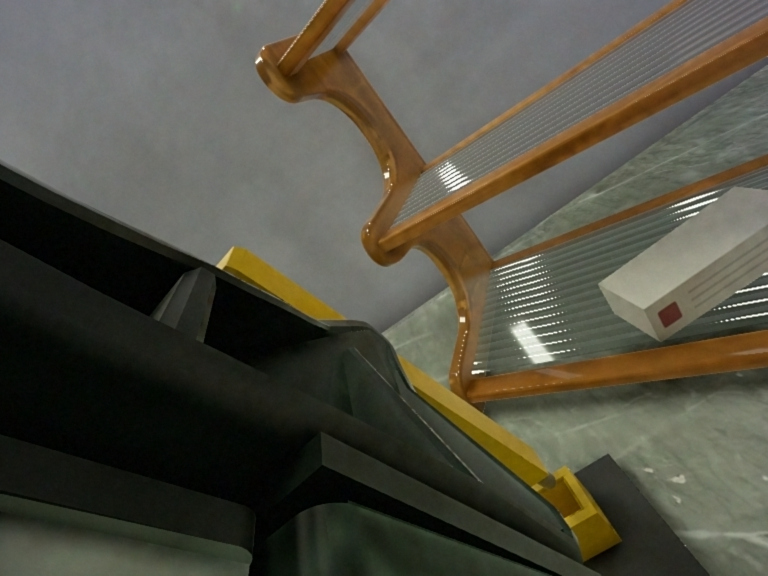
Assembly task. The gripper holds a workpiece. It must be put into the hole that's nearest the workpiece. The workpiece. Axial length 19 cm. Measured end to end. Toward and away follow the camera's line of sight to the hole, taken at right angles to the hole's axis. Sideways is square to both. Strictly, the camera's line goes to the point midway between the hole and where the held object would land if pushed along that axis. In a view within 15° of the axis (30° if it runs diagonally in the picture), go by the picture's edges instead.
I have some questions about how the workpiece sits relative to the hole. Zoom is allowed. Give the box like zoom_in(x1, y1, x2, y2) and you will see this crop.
zoom_in(480, 430, 620, 570)
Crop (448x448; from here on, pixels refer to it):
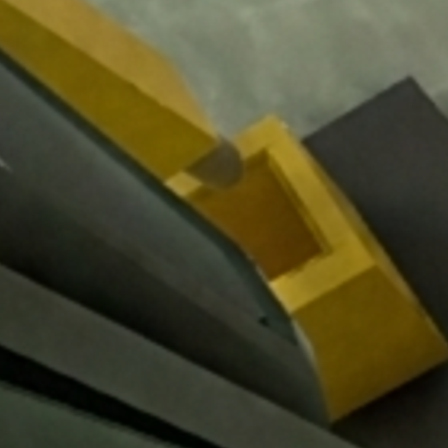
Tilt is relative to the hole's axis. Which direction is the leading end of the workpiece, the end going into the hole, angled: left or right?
right
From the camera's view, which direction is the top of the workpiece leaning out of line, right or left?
Left
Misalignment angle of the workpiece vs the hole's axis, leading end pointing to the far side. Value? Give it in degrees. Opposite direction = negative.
7
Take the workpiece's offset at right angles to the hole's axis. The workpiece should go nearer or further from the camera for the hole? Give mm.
Nearer, 7 mm.
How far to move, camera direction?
7 mm toward the camera.
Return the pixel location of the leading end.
(226, 168)
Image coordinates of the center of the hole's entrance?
(249, 225)
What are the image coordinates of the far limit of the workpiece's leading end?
(210, 152)
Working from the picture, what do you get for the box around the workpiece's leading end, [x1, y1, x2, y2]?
[205, 145, 247, 192]
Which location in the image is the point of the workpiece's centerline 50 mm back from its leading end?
(60, 63)
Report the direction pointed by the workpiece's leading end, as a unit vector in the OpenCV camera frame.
[0.69, 0.55, 0.47]
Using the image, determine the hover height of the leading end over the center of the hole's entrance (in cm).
0.3 cm
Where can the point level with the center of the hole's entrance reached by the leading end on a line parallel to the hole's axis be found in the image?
(234, 177)
